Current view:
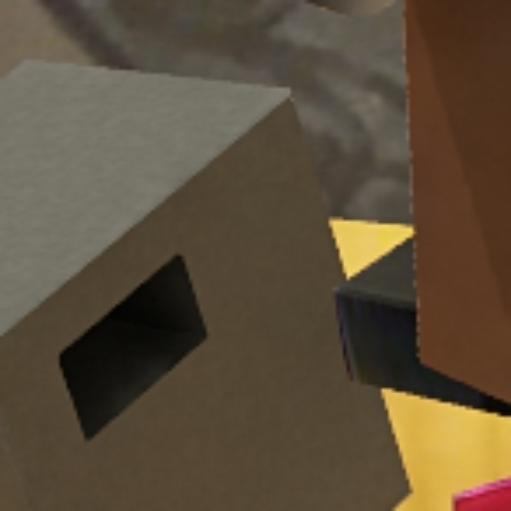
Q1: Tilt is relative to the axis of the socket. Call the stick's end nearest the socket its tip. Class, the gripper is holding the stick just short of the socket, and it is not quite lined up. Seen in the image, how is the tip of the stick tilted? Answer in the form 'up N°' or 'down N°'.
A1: up 3.0°
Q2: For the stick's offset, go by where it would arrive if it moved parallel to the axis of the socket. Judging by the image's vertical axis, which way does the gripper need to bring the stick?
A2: Down
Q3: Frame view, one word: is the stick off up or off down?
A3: up
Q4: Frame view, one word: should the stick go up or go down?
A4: down
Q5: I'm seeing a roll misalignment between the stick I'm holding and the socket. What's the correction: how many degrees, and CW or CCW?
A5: 6.6° CCW
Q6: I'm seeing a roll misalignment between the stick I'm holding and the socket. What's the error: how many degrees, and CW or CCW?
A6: 6.6° CW
